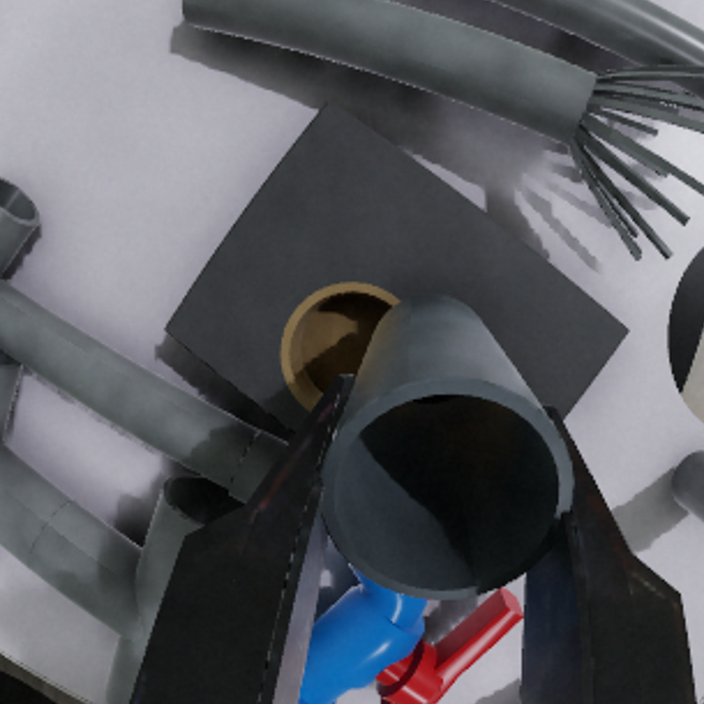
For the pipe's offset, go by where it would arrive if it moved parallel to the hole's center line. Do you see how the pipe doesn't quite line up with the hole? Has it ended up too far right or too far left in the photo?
It's ended up too far right.
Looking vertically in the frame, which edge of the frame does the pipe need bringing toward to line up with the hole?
The bottom edge
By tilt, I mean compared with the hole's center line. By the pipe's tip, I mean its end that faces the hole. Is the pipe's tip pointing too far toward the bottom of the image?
No
